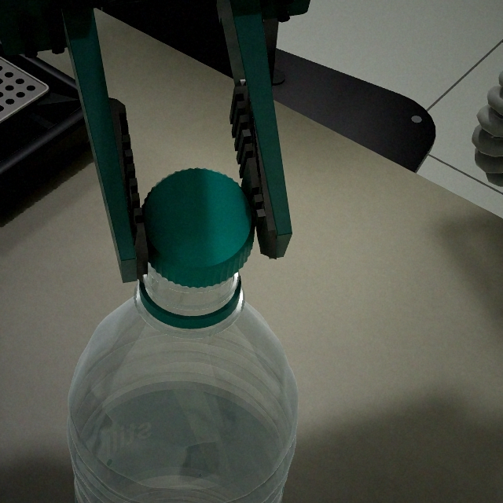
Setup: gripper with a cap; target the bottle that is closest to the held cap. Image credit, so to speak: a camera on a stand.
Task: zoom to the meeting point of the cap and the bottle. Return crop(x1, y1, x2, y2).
crop(130, 110, 360, 340)
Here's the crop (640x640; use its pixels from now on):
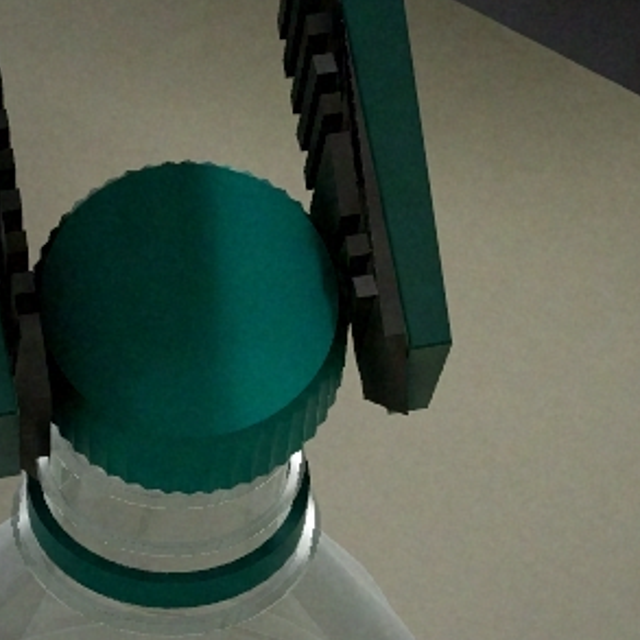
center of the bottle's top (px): [173, 401]
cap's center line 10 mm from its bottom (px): [189, 306]
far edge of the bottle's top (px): [178, 305]
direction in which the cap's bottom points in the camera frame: [-0.06, 0.38, 0.92]
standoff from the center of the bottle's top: 10.9 mm
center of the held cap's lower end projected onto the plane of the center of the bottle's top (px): [182, 420]
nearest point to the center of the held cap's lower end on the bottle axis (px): [177, 327]

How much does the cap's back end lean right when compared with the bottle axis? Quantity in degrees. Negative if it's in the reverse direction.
0

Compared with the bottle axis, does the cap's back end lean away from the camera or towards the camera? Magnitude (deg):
towards, 21 deg

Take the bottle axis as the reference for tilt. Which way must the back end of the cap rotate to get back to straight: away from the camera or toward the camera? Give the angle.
Away from the camera, 21°

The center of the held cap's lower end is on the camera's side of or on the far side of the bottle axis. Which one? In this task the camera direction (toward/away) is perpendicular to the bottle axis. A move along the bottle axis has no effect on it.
camera's side

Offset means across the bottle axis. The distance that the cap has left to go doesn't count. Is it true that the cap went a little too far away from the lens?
No
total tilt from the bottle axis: 21 deg
